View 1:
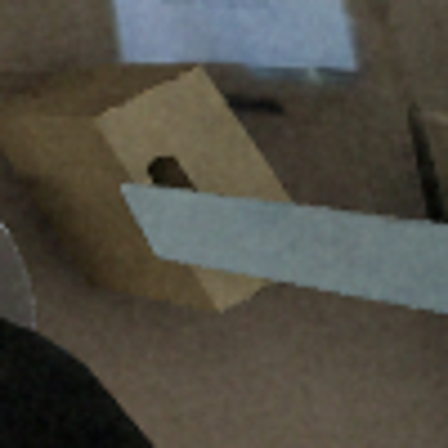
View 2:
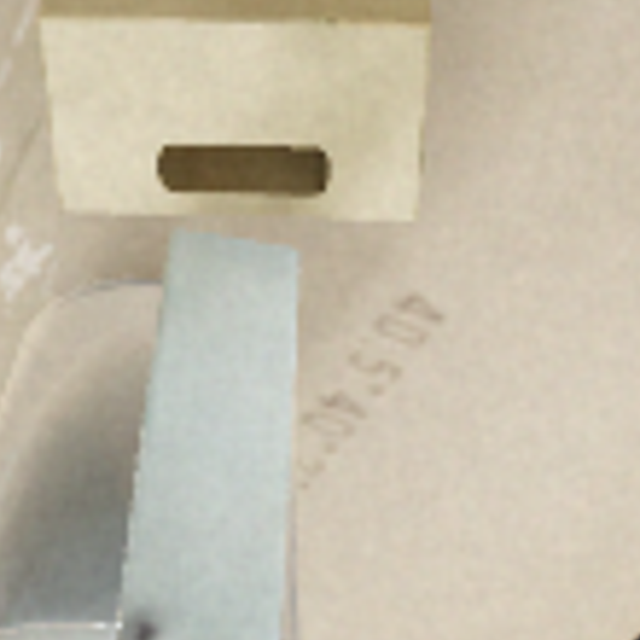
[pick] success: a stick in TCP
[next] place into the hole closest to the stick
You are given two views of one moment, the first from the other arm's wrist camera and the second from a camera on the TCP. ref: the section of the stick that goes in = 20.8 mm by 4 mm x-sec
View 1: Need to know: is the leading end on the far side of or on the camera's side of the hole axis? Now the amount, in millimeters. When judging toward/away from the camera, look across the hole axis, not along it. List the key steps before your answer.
View 1: leading end at [143, 219], hole at [186, 203]
View 2: leading end at [234, 245], hole at [243, 169]
Let g be the gap along the axis, d the offset away from view 1's camera, and s the offset downward in view 1
s ≈ 5.9 mm
In view 1 it looks -9.6 mm out along the axis: 0.55 g + 0.84 d - 0.01 s = -9.6
In view 2 it looks 11.8 mm out along the axis: 0.61 g - 0.71 d + 0.34 s = 11.8
Solving: g = 1.6 mm, d = -12.4 mm
So: Camera's side, 12.4 mm

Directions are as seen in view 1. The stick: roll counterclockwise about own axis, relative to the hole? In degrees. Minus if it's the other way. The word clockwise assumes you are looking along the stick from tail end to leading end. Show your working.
Across its leading end, its midline runs from [125, 183] to [162, 257]
Matched to the hole, that would run from [120, 184] to [167, 255]
So it's rolled about 7° clockwise
So: -7

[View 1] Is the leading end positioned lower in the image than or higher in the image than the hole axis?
Lower
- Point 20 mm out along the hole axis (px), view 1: [238, 209]
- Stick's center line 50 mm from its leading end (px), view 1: [275, 239]
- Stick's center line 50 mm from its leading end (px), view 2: [207, 494]
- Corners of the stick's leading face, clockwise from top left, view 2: [171, 227], [300, 244], [297, 262], [168, 246]
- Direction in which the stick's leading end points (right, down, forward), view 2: [0.05, -0.74, 0.68]
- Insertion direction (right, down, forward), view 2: [0.04, -0.72, 0.69]
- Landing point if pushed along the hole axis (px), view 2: [235, 238]
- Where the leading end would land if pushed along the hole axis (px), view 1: [140, 219]
